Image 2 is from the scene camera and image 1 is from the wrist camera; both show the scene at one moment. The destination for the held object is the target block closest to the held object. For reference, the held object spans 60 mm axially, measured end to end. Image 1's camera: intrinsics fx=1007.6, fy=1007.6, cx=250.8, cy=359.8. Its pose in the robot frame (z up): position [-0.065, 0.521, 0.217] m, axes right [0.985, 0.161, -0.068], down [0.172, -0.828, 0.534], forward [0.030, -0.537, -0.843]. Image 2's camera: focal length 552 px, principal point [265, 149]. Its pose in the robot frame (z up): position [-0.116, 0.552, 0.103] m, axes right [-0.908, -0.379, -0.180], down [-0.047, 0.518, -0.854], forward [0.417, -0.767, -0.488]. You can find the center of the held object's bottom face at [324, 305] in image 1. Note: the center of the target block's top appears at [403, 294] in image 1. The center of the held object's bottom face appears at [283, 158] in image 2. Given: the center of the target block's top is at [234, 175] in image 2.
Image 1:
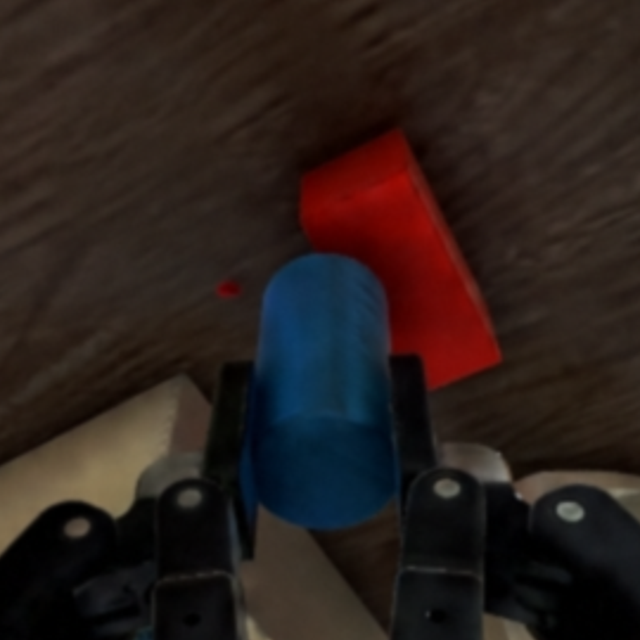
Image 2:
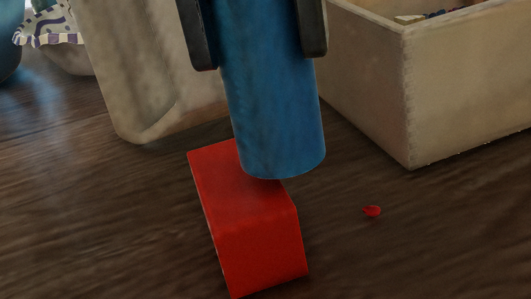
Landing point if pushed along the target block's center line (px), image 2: [286, 174]

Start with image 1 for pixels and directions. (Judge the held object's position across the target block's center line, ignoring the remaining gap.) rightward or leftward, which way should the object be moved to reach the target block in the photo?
rightward

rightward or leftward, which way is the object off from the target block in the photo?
leftward
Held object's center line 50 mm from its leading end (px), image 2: [257, 13]
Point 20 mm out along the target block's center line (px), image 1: [409, 337]
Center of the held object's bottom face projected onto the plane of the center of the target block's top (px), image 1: [325, 292]
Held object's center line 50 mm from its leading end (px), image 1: [322, 442]
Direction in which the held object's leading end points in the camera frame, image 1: [0.07, -0.58, 0.81]
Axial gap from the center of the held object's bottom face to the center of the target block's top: 6 mm
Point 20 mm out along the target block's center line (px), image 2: [222, 126]
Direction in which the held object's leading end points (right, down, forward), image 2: [0.17, 0.88, 0.44]

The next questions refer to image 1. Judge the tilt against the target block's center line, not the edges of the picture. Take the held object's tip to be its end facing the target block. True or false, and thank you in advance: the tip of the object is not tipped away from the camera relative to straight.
True

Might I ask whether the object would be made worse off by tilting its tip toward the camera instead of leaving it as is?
Yes
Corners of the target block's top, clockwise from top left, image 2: [185, 151], [252, 131], [296, 206], [211, 233]

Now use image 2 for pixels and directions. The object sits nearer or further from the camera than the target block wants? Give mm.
Nearer, 6 mm.

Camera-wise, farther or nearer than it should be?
Nearer
